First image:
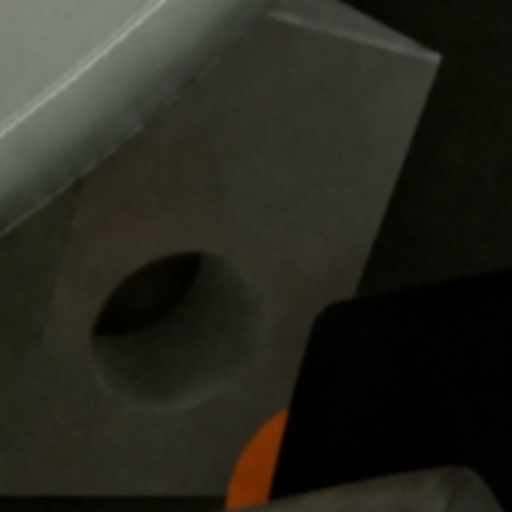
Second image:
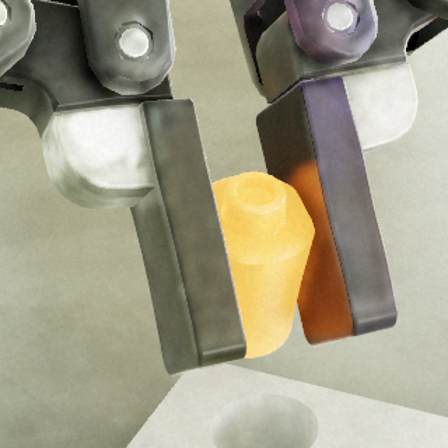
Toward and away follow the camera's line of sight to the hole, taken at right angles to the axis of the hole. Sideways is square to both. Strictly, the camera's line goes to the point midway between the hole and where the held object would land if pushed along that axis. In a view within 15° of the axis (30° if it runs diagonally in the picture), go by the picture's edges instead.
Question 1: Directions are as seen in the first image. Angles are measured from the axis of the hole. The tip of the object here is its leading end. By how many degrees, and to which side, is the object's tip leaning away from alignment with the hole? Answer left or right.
15 degrees, left

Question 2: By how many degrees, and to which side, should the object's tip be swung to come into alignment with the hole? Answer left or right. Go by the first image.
15 degrees, right

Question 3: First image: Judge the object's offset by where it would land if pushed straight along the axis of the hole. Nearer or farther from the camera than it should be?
farther

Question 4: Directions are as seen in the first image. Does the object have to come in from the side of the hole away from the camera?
Yes

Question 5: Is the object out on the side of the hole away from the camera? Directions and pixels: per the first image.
Yes
